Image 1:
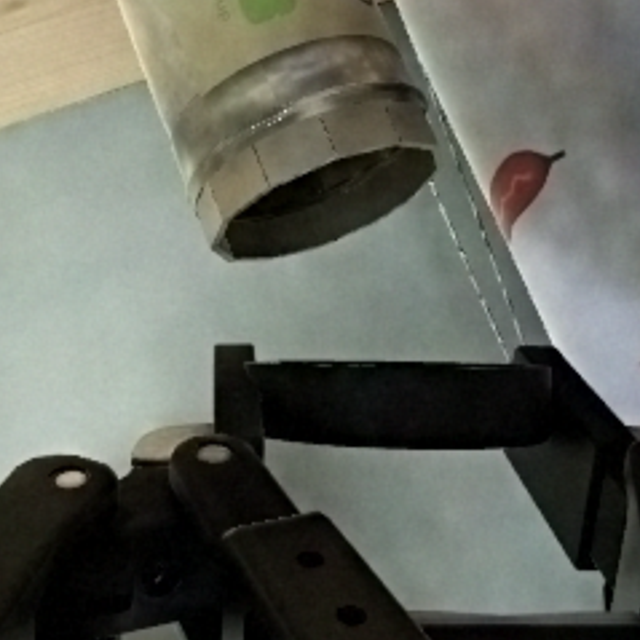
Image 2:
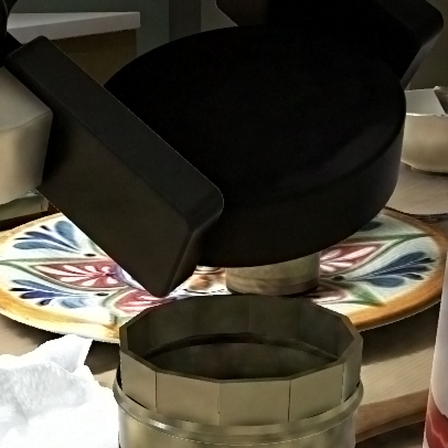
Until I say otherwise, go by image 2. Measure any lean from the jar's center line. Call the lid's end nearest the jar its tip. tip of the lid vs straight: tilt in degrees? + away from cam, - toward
+24.2°
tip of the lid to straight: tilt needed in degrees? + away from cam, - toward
-24.2°
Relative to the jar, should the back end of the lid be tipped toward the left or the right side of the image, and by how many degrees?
Toward the right side, 1.8 degrees
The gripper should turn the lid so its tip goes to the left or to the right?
So the tip goes to the left.
